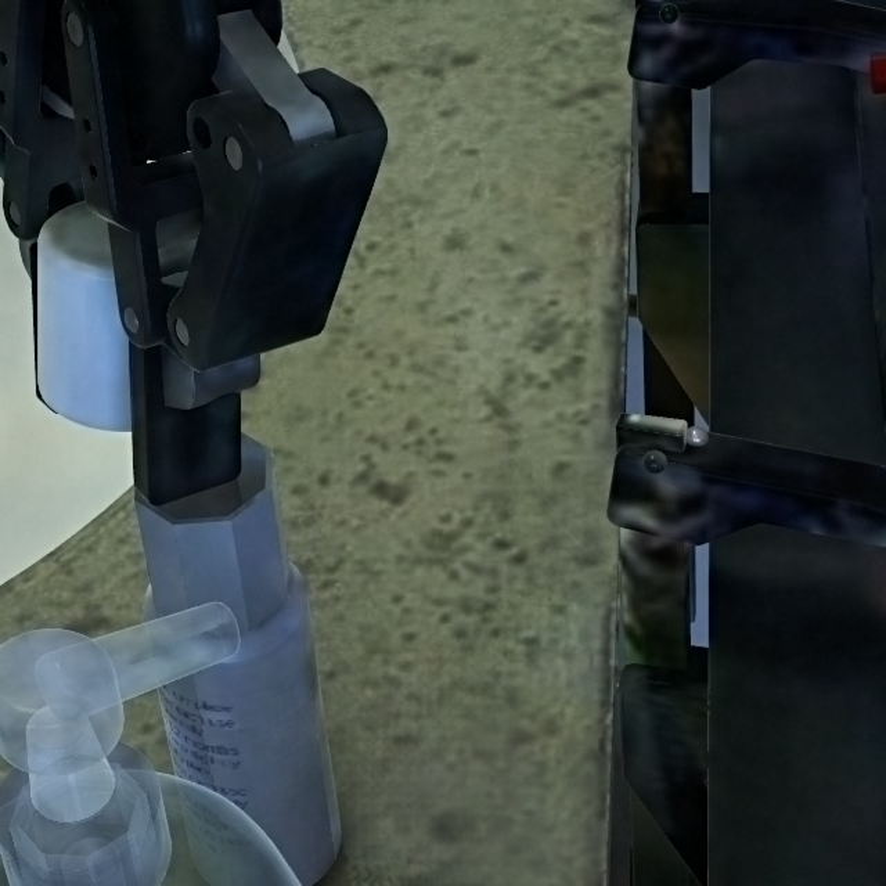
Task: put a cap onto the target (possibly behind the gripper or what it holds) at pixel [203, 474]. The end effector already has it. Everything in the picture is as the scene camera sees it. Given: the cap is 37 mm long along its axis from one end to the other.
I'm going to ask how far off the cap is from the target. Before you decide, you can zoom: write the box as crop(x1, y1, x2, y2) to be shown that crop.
crop(0, 290, 450, 740)
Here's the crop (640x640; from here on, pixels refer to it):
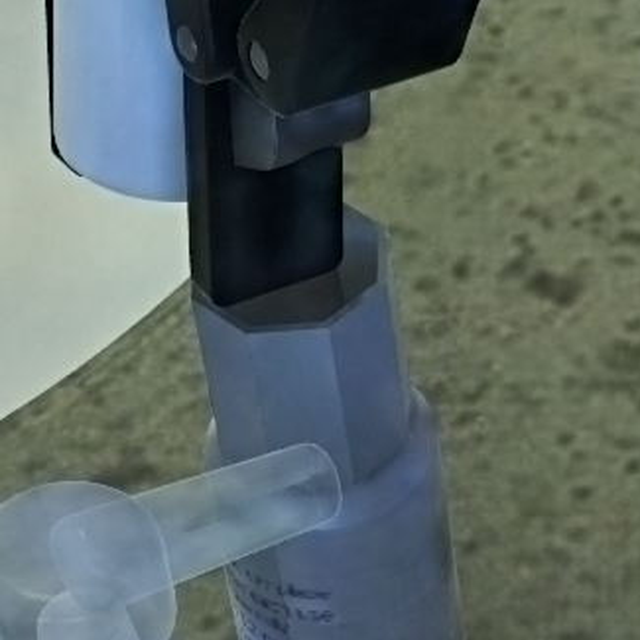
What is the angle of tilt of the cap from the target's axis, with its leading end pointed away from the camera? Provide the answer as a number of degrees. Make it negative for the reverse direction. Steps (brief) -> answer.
Leading end at (176, 144)
10 mm back along its center line: (176, 83)
If it were straight, that would be at (166, 91)
The difference has a component of 7.5 px away from the camera
At about 4.52 px/mm, that's 7.5 / 4.52 = 1.7 mm
Its upper end leans asin(1.7 / 10) = 10° that way, so its leading end points toward the camera
So: -10
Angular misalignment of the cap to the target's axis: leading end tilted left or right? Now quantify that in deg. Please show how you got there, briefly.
Leading end at (176, 144)
10 mm back along its center line: (176, 83)
If it were straight, that would be at (166, 91)
The difference has a component of 11.1 px right
At about 7.15 px/mm, that's 11.1 / 7.15 = 1.6 mm
Its upper end leans asin(1.6 / 10) = 9° that way, so its leading end points left
So: left, 9°
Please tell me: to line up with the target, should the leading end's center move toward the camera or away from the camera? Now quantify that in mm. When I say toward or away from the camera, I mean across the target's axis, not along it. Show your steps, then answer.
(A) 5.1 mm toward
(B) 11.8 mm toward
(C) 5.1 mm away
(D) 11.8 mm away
Leading end at (176, 144), target at (290, 263)
Gap along the axis ≈ 15.7 mm
Pushed straight on, it lands at (192, 225)
Its miss has a component of 54.7 px away from the camera
Scale that way ≈ 4.63 px/mm
Offset = 54.7 / 4.63 = 11.8 mm
So: B
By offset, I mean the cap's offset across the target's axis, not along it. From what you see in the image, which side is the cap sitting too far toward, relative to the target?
The left
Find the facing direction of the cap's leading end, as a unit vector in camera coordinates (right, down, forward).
[-0.06, 0.85, 0.52]
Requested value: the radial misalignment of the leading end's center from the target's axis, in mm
17.4 mm
